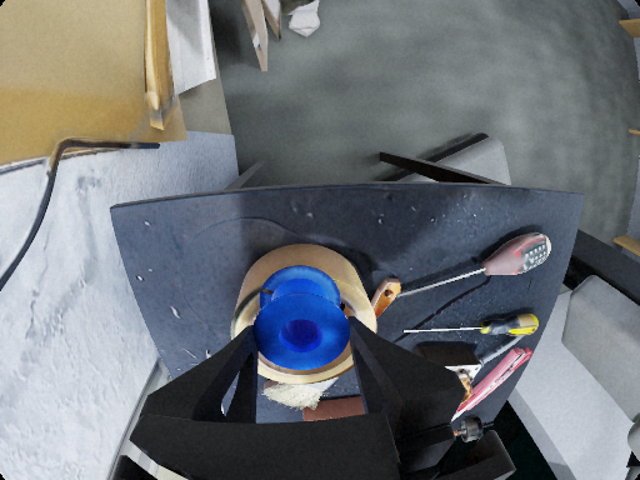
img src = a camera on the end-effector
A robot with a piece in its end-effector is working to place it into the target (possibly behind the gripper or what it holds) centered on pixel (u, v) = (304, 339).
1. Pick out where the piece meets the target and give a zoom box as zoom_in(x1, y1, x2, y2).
zoom_in(110, 110, 440, 440)
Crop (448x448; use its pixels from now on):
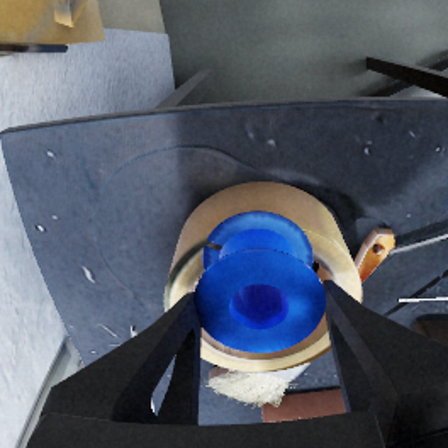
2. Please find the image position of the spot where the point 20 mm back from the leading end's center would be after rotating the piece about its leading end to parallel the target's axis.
(259, 288)
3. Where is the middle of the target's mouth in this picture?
(263, 312)
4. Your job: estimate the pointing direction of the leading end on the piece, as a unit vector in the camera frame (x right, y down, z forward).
[-0.08, -0.33, 0.94]
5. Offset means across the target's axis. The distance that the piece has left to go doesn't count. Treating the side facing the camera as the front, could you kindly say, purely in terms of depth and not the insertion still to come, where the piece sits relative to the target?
In front of it
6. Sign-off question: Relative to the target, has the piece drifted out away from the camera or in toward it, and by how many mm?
In toward the camera, 35.7 mm
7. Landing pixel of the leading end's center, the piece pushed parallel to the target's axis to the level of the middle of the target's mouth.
(257, 256)
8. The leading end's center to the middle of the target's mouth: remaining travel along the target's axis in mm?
3.6 mm
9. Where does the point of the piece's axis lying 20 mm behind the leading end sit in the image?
(258, 286)
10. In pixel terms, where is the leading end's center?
(257, 260)
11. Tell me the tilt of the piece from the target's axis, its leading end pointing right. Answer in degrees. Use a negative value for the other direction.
1
